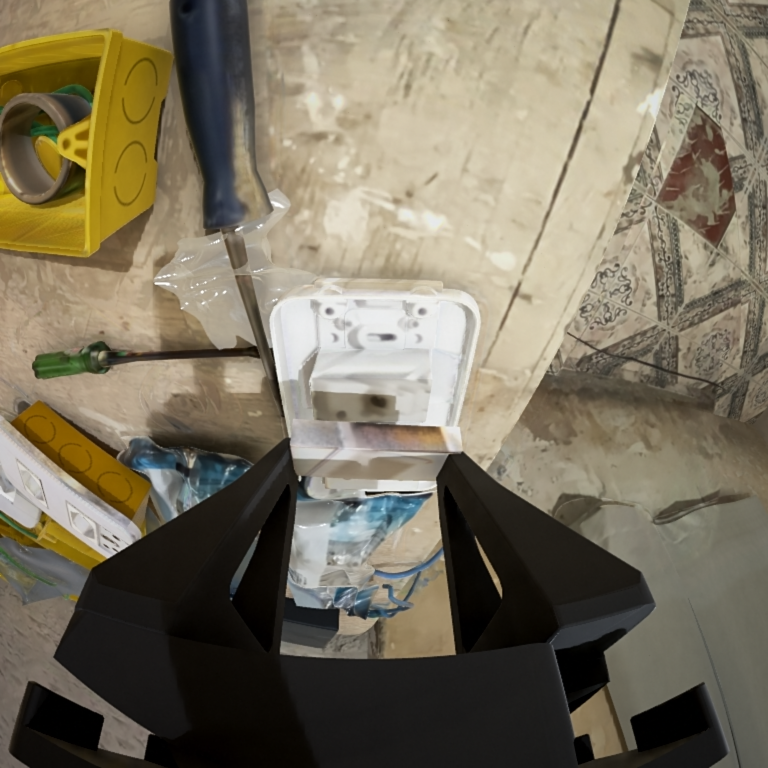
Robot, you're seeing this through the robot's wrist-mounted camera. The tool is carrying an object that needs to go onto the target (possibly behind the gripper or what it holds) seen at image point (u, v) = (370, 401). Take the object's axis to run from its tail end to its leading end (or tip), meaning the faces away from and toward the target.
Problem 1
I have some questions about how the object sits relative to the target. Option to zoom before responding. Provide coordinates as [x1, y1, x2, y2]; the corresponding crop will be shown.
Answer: [240, 270, 500, 530]
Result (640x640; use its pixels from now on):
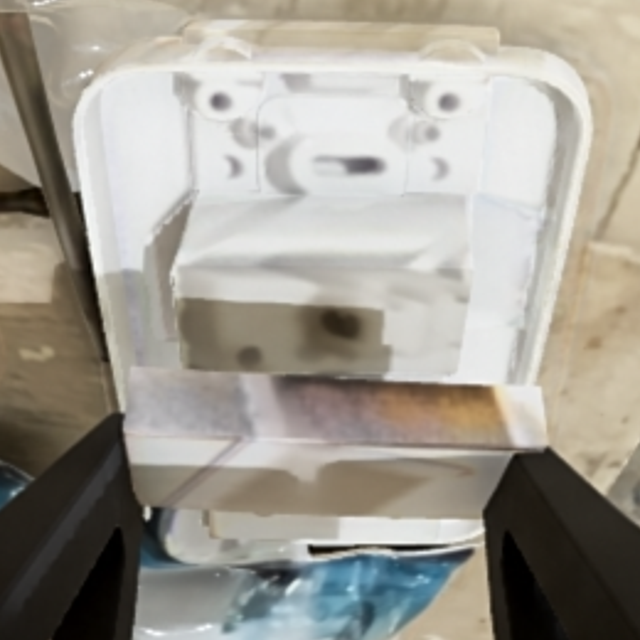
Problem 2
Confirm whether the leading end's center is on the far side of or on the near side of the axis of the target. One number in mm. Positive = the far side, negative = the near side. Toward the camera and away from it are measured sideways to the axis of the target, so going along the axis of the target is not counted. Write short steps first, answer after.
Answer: Leading end at [323, 433], target at [320, 323]
Gap along the axis ≈ 33.6 mm
Pushed straight on, it lands at [325, 262]
Its miss has a component of 60.8 px to the near side
Scale that way ≈ 5.03 px/mm
Offset = 60.8 / 5.03 = 12.1 mm
Answer: -12.1
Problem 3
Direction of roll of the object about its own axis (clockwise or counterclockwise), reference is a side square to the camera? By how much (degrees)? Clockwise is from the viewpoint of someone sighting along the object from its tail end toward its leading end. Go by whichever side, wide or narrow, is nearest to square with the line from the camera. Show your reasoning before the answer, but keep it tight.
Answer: Across its leading end, its midline runs from [133, 422] to [506, 440]
Square to the camera, that would run from [136, 432] to [511, 430]
So it's rolled about 7° clockwise
Answer: Clockwise, 7°
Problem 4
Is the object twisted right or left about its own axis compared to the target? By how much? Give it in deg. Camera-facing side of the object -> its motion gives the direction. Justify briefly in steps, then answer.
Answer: Across its leading end, its midline runs from [133, 422] to [506, 440]
Matched to the target, that would run from [135, 430] to [510, 432]
So it's rolled about 6° right
Answer: Right, 6°
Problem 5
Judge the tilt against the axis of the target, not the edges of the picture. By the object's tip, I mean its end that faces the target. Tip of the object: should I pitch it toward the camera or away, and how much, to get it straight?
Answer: Away, 15°
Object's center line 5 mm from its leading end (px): [323, 470]
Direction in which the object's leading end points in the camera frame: [-0.02, -0.81, 0.58]
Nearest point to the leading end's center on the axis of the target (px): [318, 494]
